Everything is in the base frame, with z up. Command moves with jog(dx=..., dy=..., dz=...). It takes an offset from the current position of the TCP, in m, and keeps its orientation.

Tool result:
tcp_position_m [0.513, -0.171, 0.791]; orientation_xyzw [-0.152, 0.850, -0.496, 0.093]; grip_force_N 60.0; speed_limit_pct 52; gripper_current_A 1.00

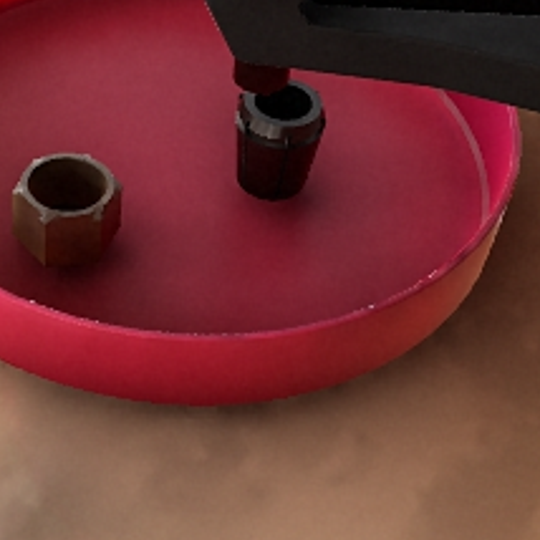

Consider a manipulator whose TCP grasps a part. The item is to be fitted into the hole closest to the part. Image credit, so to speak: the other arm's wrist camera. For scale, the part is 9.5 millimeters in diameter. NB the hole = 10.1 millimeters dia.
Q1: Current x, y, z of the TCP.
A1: [0.513, -0.171, 0.791]
